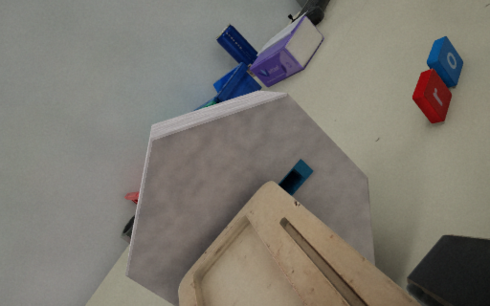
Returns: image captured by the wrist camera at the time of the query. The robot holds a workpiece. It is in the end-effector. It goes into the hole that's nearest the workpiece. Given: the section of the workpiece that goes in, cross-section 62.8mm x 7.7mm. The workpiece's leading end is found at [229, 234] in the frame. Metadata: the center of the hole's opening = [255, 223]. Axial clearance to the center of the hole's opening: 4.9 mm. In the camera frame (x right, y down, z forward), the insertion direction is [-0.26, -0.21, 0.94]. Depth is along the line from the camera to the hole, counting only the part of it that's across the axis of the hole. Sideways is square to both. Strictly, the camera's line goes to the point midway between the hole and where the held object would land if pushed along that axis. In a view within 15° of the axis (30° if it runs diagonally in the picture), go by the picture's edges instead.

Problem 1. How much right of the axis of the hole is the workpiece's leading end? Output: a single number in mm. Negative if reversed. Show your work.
Leading end at [229, 234], hole at [255, 223]
Gap along the axis ≈ 4.9 mm
Pushed straight in, it lands at [227, 230]
Its miss has a component of 28.1 px left
Scale that way ≈ 2.14 px/mm
Offset = 28.1 / 2.14 = 13.1 mm
So: -13.1
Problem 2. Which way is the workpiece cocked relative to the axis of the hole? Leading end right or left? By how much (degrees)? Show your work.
Leading end at [229, 234]
30 mm back along its center line: [245, 270]
If it were straight, that would be at [246, 271]
The difference has a component of 0.5 px left
At about 2.78 px/mm, that's 0.5 / 2.78 = 0.2 mm
Its rear end leans asin(0.2 / 30) = 0° that way
So: 0 degrees
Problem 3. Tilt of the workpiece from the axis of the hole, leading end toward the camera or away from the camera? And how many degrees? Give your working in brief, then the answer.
Leading end at [229, 234]
30 mm back along its center line: [245, 270]
If it were straight, that would be at [246, 271]
The difference has a component of 1.4 px toward the camera
At about 2.34 px/mm, that's 1.4 / 2.34 = 0.6 mm
Its rear end leans asin(0.6 / 30) = 1° that way, so its leading end points away from the camera
So: Away, 1 degree
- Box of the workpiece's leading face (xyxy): [181, 181, 276, 287]
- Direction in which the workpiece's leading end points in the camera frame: [-0.24, -0.19, 0.95]
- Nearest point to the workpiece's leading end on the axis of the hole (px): [258, 227]
